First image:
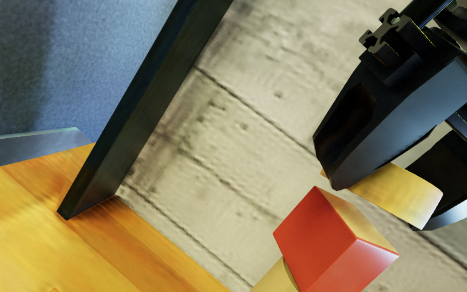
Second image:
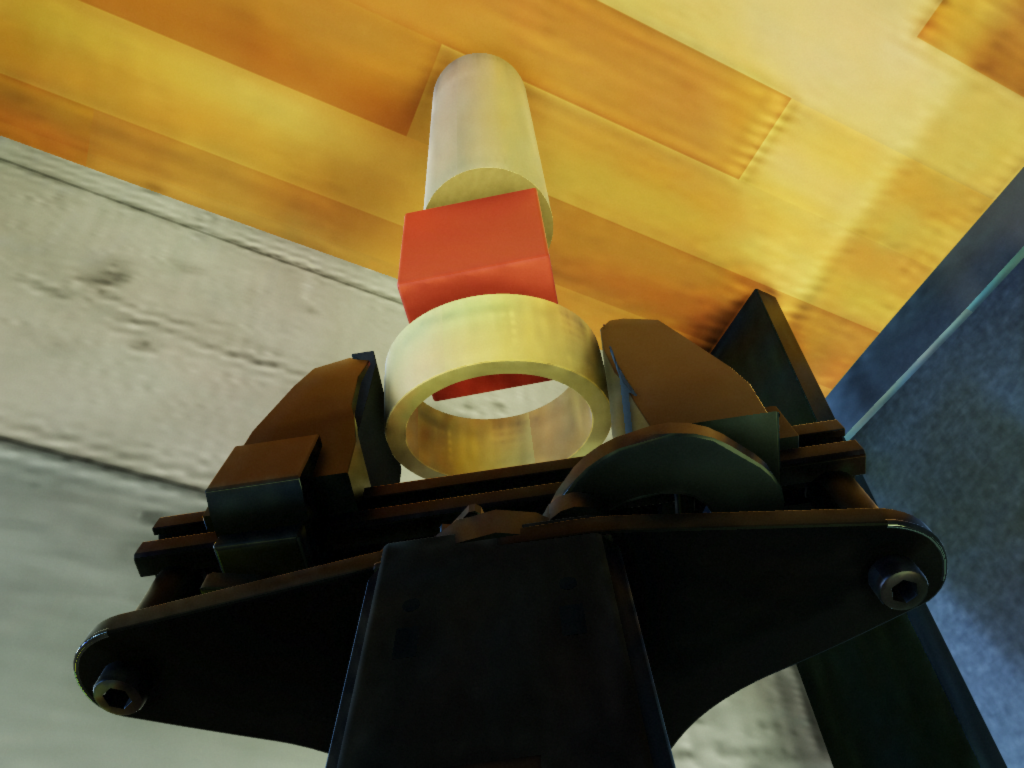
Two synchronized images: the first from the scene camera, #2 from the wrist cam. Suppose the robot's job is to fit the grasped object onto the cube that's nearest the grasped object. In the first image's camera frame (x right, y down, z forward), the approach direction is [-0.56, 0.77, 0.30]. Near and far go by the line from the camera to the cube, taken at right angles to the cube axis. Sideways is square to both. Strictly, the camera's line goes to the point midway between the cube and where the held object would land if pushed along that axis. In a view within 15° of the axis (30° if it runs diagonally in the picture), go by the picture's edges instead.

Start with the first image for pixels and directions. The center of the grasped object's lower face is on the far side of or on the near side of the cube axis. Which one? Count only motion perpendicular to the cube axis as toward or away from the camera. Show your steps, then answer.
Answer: The first image: leading end at (365,199), cube at (355,218)
The second image: leading end at (493,367), cube at (488,334)
Let g be the gap along the axis, d the offset away from the first image's camera, and s the offset to the right in the first image
s ≈ -2.1 mm
In the first image it looks 8.3 mm out along the axis: 0.97 g + 0.22 d = 8.3
In the second image it looks 0.7 mm across the axis (right is positive): -0.74 d - 0.67 s = 0.7
Solving: g = 8.3 mm, d = 1.0 mm
So: far side
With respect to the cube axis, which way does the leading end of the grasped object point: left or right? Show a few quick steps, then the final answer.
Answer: Leading end at (365,199)
10 mm back along its center line: (378,178)
If it were straight, that would be at (383,181)
The difference has a component of 6.1 px left
At about 2.82 px/mm, that's 6.1 / 2.82 = 2.2 mm
Its tail end leans asin(2.2 / 10) = 13° that way, so its leading end points right
So: right
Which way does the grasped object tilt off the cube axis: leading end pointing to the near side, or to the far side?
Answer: near side
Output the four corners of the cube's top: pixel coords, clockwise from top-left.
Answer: (313,184), (354,204), (401,256), (357,237)
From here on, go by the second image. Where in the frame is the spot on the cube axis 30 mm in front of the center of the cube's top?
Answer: (493,433)
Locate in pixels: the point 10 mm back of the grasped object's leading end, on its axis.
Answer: (497,410)
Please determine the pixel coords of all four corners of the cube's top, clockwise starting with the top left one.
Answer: (394,284), (550,254), (572,379), (433,404)
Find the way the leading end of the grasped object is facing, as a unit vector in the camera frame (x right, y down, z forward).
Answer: [-0.09, -0.79, 0.61]
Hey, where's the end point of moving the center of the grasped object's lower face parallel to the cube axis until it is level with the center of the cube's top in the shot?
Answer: (492,343)
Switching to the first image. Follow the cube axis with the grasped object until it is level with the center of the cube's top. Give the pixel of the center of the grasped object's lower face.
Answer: (351,214)
